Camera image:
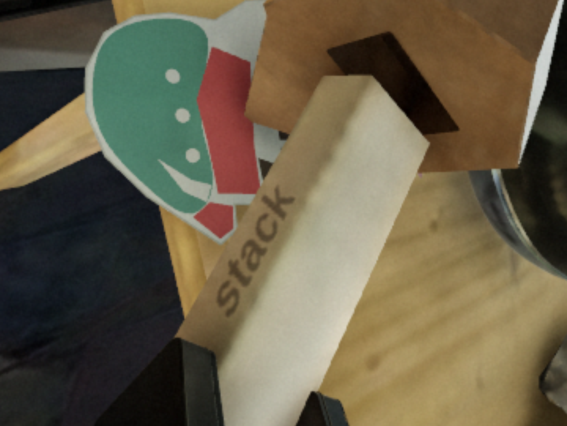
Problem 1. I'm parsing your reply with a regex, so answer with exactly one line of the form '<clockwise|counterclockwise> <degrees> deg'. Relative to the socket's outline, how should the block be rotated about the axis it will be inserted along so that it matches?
counterclockwise 6 deg
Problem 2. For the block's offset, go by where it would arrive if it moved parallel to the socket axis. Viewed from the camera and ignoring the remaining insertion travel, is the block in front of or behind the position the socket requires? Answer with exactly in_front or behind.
behind
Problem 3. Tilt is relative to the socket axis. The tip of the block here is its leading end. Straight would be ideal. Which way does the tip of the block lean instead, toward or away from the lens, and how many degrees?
Toward the lens, 10°
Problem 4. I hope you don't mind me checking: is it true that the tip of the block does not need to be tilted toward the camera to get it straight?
Yes
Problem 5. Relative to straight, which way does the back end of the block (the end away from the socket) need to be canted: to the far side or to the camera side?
Camera side
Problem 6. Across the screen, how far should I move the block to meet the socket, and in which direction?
0.9 mm to the right
